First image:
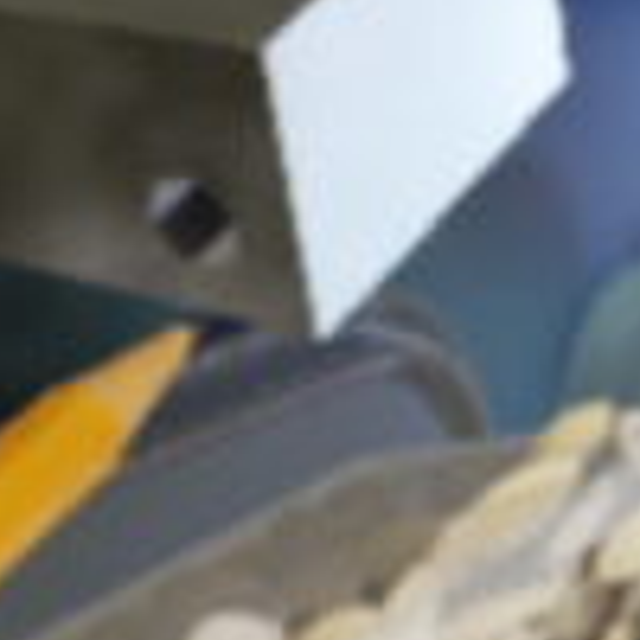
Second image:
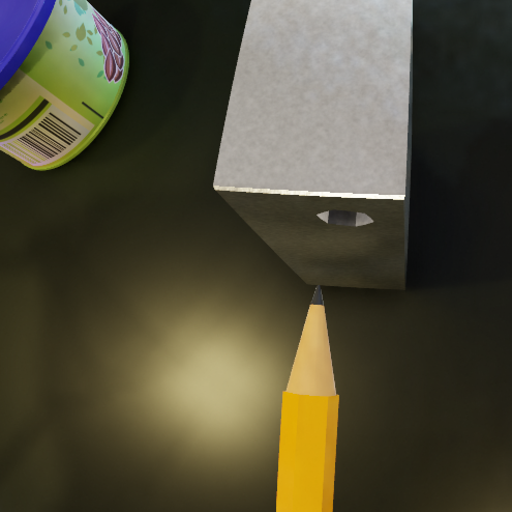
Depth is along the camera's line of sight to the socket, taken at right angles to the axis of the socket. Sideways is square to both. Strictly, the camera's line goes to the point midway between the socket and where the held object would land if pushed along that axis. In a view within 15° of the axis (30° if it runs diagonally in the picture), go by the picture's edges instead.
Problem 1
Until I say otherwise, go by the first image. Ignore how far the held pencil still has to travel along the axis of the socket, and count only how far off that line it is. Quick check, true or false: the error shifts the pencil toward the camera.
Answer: True
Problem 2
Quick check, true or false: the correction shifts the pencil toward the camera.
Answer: False
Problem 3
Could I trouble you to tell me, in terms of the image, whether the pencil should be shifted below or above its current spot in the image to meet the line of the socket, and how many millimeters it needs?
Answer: Above, 6.4 mm
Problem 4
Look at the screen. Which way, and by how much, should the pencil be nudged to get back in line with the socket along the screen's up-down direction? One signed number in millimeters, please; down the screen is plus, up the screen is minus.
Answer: -6.4 mm
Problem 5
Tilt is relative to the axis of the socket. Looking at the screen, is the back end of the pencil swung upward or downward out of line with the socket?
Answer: upward
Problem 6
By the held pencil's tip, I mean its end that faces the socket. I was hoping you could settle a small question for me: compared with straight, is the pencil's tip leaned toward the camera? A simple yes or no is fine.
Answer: Yes
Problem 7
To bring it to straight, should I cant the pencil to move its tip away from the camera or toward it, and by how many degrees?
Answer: Tip away from the camera, 2°
